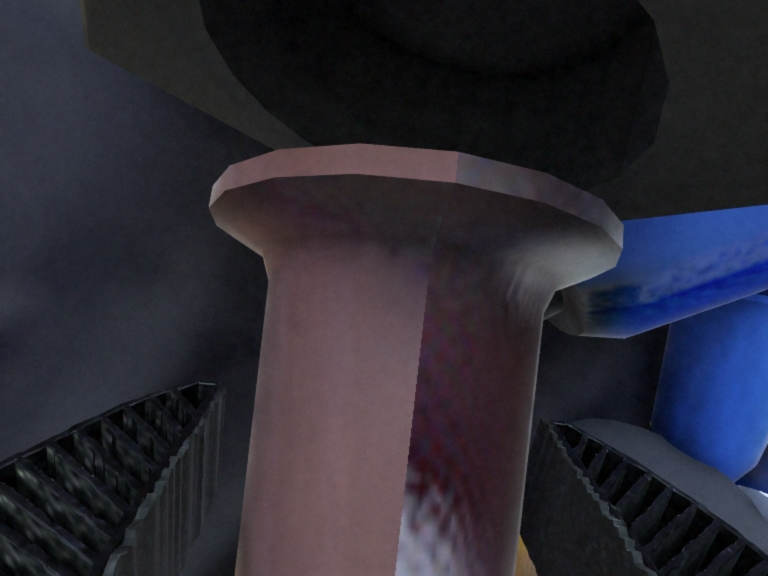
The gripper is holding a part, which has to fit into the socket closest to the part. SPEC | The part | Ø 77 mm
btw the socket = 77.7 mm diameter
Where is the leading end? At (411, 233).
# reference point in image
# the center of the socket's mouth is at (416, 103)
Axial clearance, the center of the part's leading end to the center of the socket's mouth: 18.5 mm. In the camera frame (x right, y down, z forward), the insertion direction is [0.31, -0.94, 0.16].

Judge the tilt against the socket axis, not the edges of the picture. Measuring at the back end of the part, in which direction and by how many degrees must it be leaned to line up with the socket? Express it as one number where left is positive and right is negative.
+11°

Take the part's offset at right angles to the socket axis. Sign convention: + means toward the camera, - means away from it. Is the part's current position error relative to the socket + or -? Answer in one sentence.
The error is -.

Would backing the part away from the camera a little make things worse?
Yes
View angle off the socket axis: 59°
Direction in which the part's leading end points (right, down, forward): [0.12, -0.98, 0.15]

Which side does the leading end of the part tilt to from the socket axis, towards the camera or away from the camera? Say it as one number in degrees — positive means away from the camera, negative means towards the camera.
0
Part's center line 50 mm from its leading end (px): (381, 487)
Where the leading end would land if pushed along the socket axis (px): (437, 154)
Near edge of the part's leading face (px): (451, 150)
